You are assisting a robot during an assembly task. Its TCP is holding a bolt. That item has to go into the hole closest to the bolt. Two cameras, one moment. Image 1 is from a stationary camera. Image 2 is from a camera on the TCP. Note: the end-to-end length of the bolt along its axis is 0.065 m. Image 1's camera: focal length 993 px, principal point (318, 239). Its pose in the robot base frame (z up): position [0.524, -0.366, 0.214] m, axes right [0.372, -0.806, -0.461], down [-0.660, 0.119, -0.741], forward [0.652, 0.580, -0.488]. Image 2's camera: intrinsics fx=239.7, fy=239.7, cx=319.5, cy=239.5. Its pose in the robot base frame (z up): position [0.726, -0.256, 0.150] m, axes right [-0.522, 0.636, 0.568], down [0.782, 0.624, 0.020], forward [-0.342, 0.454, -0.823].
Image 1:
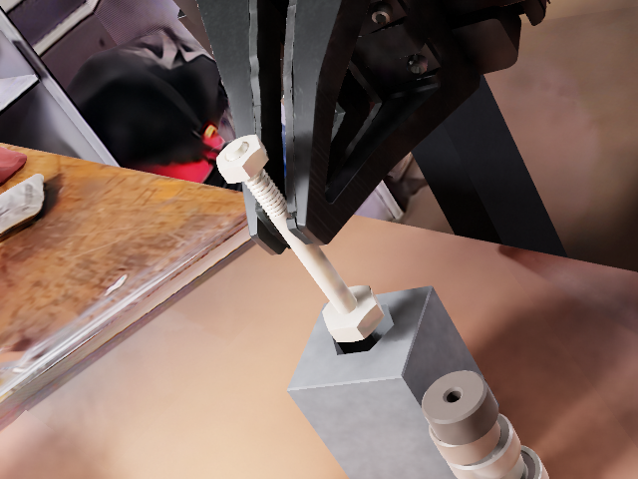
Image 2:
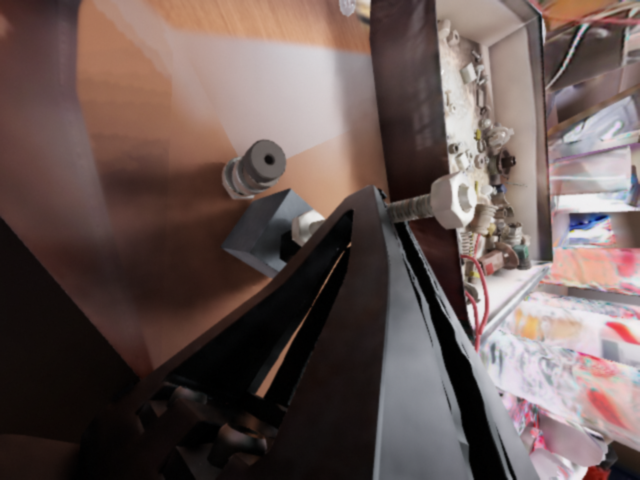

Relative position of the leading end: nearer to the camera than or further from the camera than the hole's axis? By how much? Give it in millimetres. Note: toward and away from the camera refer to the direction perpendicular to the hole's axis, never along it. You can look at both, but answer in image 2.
Nearer, 1.1 mm

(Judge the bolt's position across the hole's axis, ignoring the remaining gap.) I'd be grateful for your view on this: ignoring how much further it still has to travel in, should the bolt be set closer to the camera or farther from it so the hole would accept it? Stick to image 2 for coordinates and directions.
farther

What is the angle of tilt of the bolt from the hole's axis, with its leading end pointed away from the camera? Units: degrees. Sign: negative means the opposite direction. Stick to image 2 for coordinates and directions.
-2

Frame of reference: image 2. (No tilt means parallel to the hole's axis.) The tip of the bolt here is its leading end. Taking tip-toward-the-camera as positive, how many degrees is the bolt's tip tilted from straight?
2 degrees

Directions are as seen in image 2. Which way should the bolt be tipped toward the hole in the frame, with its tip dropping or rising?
rising

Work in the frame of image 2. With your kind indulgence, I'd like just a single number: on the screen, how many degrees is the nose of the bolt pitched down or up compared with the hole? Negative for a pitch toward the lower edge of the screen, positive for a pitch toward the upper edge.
-6°

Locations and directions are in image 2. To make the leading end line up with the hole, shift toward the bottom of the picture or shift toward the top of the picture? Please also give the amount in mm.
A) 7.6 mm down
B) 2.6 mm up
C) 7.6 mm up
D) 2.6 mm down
A

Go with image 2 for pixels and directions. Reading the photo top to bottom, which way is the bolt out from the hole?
Toward the top
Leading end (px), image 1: (358, 321)
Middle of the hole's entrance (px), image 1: (362, 329)
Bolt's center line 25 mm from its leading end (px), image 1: (314, 260)
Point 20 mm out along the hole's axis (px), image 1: (329, 278)
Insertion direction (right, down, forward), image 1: [0.46, 0.74, 0.49]
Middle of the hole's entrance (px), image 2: (298, 247)
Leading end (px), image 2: (306, 230)
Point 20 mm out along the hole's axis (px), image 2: (322, 249)
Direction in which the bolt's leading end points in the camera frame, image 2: [-0.60, 0.08, 0.80]
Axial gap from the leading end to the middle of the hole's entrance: 8.4 mm
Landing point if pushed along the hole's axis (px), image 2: (296, 231)
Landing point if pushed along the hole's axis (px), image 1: (371, 342)

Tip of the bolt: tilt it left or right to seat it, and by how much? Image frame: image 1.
Left by 3°

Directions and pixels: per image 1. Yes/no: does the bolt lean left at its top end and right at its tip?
yes
